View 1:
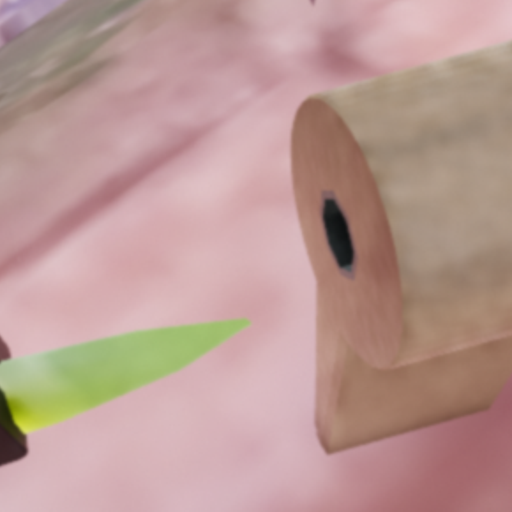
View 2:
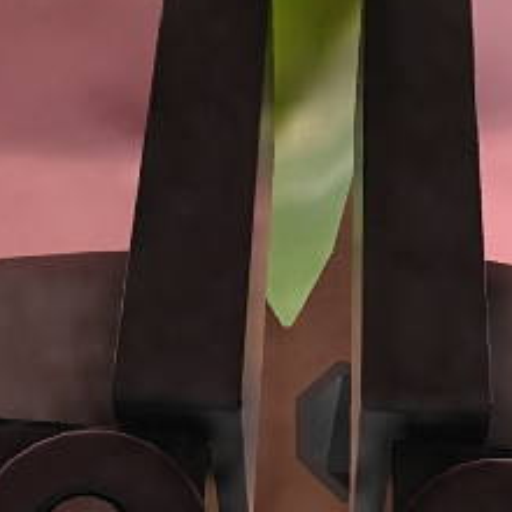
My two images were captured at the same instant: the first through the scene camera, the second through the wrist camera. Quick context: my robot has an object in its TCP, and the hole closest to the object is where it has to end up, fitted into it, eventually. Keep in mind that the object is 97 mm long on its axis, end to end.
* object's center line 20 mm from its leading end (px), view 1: (124, 360)
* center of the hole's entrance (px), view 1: (337, 235)
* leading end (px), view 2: (286, 323)
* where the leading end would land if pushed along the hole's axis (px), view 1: (358, 291)
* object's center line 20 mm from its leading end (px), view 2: (291, 214)
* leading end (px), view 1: (251, 321)
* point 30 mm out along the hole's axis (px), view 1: (151, 286)
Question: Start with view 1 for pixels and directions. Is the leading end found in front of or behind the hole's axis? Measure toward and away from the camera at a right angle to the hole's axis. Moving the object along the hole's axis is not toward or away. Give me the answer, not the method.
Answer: in front
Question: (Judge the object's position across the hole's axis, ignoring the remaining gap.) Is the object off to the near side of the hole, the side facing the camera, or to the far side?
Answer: near
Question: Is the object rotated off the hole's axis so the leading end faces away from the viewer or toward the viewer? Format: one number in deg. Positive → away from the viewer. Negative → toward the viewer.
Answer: -1
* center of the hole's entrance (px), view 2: (364, 430)
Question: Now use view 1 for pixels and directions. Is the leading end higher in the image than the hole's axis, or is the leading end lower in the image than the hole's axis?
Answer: lower
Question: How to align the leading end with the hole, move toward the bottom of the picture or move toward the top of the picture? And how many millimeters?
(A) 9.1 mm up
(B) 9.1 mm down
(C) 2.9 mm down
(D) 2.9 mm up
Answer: A
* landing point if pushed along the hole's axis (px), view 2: (279, 393)
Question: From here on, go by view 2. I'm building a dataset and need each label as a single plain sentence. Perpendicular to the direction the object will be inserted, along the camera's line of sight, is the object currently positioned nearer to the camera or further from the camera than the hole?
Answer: It is positioned further from the camera.
